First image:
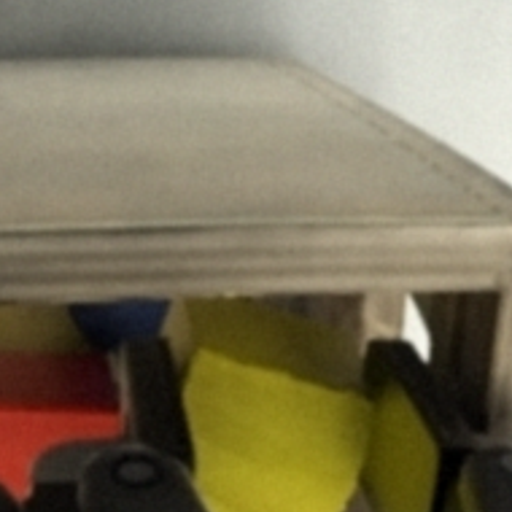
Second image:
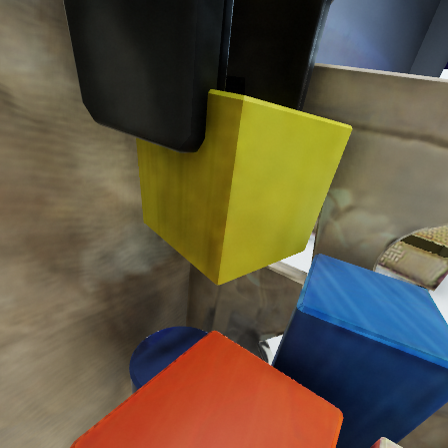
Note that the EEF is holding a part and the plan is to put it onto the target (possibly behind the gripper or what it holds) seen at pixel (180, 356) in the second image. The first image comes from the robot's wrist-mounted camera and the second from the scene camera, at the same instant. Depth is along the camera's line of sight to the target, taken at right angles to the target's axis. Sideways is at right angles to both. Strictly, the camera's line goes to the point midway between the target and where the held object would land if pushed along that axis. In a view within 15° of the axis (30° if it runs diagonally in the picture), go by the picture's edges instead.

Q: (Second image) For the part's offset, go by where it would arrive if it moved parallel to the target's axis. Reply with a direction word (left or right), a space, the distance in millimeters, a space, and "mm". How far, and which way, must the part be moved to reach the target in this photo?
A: left 8.8 mm
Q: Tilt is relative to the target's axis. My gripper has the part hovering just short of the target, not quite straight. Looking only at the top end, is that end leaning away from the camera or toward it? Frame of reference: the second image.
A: Toward the camera.
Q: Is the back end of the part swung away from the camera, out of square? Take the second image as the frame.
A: No
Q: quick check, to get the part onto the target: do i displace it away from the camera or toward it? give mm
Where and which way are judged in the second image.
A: toward the camera, 6.5 mm
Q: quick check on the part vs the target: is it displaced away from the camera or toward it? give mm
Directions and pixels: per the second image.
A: away from the camera, 6.5 mm
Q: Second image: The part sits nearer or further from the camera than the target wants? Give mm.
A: Further, 6.5 mm.
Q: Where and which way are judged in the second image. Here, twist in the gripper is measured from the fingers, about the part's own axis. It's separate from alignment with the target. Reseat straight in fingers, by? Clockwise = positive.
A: -17°
